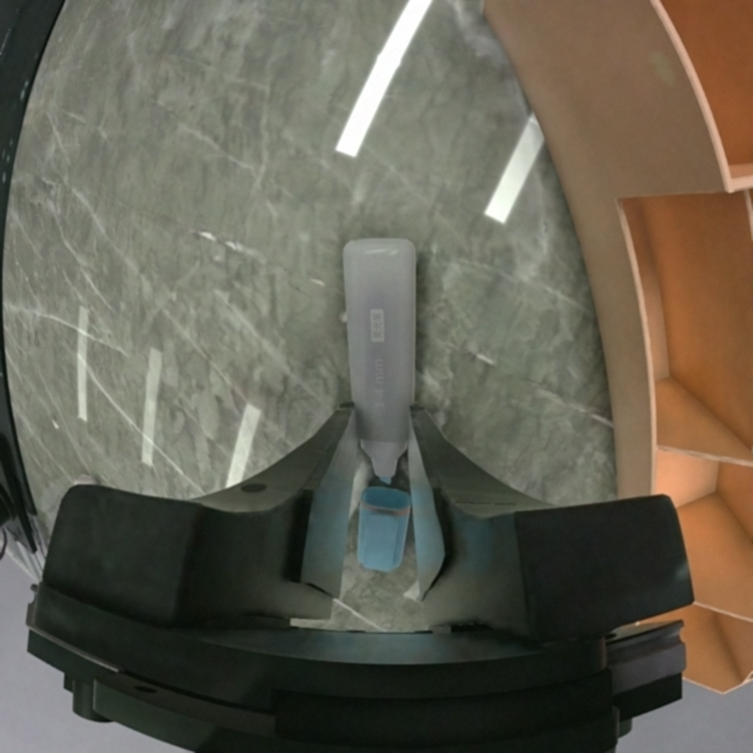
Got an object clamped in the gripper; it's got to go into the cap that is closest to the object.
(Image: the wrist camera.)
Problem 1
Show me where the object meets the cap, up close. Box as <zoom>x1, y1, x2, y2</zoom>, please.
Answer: <zoom>330, 420, 450, 540</zoom>
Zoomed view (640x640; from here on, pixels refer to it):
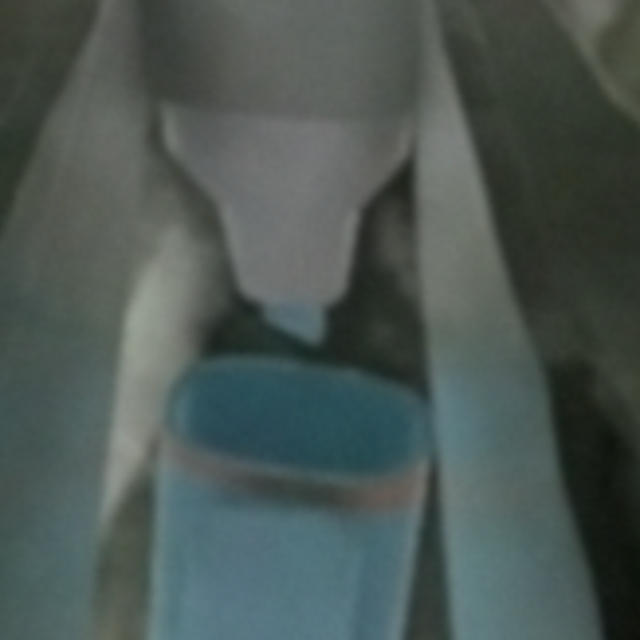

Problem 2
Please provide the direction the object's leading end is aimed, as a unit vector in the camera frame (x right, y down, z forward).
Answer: [0.03, 0.89, 0.46]

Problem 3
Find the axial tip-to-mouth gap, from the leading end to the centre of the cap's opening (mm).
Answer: 11 mm

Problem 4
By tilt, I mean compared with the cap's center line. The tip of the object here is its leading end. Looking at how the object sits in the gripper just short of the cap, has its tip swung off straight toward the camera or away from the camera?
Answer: Its tip has swung 5° away from the camera.

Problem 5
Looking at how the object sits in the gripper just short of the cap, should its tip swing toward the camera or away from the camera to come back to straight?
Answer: Its tip should swing 5° toward the camera.

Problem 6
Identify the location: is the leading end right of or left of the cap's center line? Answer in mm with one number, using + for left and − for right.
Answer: 0

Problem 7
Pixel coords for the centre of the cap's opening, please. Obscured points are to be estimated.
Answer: [299, 418]

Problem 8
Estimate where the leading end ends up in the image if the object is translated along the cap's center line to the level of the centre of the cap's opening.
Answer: [294, 436]

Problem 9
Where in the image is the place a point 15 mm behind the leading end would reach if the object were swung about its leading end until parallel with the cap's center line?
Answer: [319, 186]

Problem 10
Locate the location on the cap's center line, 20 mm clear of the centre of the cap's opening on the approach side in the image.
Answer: [318, 232]

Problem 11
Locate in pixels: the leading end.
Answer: [304, 335]

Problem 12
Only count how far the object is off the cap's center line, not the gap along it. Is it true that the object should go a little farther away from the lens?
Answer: Yes

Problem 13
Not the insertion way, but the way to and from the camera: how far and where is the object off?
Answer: 2 mm too close to the camera
